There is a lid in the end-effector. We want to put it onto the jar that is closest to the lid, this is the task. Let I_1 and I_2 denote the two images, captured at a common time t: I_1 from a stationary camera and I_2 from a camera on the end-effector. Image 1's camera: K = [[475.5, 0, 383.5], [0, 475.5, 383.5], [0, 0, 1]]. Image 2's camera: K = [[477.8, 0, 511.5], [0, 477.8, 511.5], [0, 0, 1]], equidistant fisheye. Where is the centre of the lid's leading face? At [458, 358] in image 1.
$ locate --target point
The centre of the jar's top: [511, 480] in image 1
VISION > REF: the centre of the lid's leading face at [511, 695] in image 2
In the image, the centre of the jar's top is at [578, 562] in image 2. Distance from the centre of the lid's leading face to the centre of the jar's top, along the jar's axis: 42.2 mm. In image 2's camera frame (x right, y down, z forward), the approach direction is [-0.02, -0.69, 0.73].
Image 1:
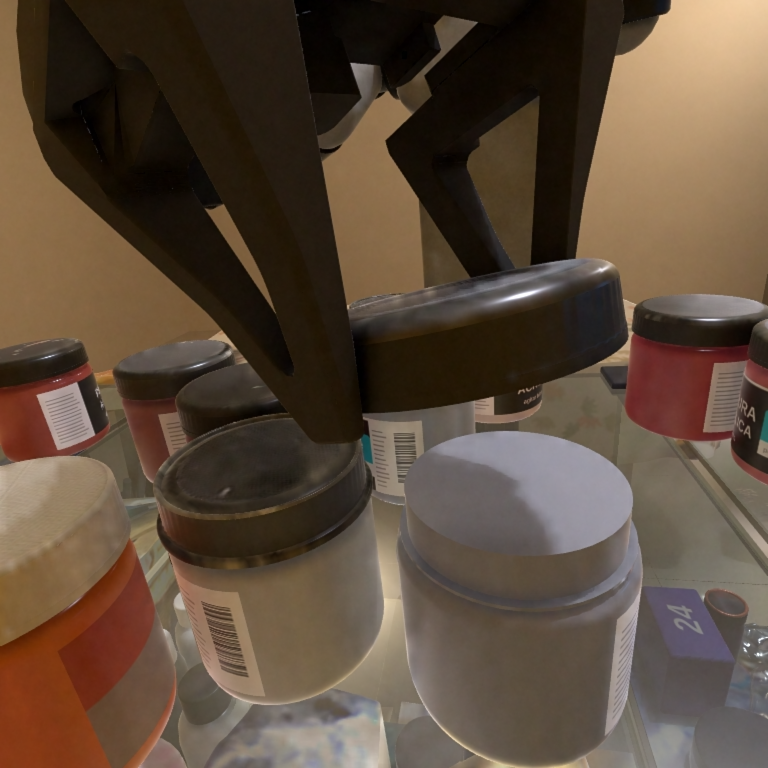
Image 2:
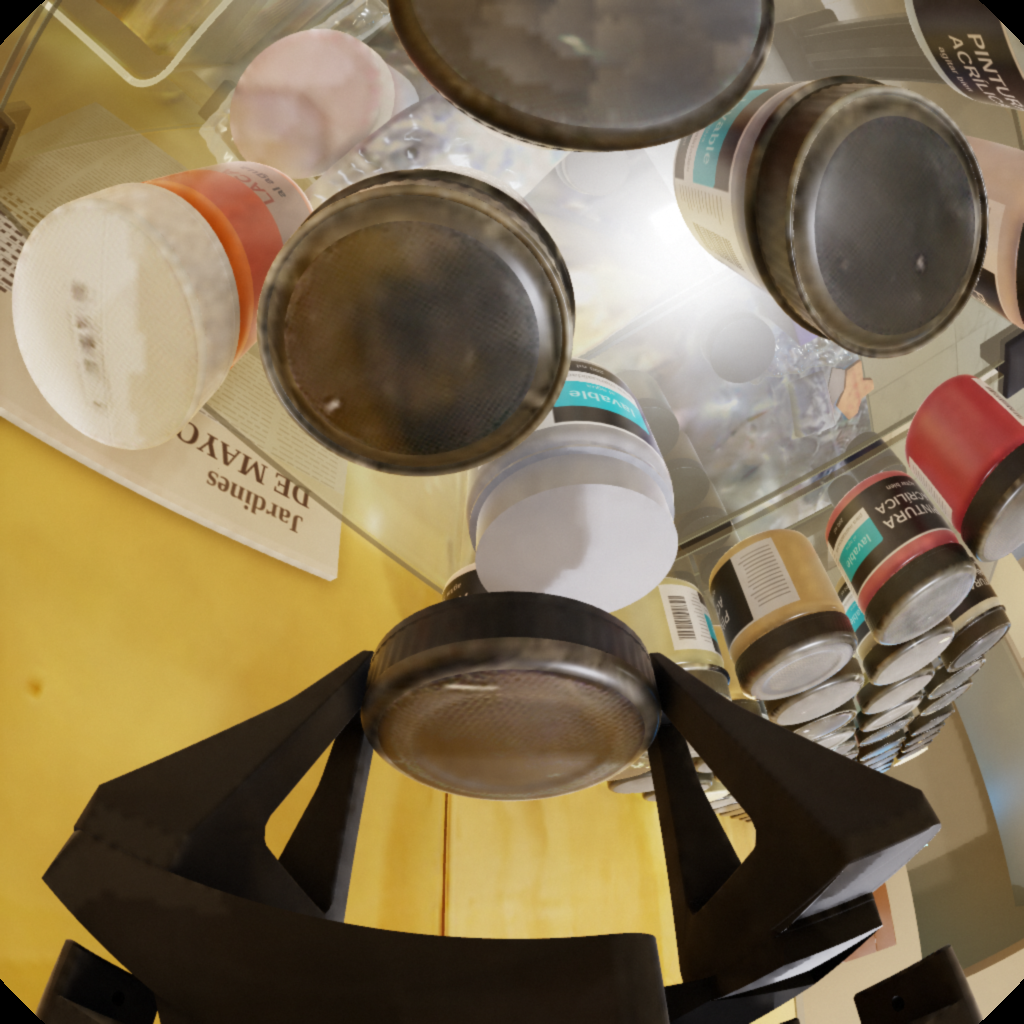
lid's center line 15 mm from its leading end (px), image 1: [445, 292]
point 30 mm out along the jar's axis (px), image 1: [511, 381]
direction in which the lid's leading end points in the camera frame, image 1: [0.23, 0.95, 0.22]
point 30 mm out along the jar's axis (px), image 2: [590, 650]
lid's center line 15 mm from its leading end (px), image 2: [511, 748]
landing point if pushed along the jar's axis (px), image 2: [508, 563]
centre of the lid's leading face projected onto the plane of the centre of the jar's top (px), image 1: [464, 514]

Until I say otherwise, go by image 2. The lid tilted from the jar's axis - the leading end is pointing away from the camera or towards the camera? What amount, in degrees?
away, 11 degrees

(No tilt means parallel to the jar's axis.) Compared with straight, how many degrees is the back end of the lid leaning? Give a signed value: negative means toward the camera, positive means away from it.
-11°

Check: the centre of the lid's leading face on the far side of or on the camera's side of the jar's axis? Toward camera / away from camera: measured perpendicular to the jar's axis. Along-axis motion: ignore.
camera's side

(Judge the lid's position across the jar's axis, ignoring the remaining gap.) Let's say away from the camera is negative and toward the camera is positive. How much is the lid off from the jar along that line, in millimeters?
+2.5 mm

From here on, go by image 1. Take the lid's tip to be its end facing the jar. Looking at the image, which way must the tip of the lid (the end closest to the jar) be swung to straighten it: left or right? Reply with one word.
left

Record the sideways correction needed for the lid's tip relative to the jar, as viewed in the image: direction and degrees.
Left, 9°
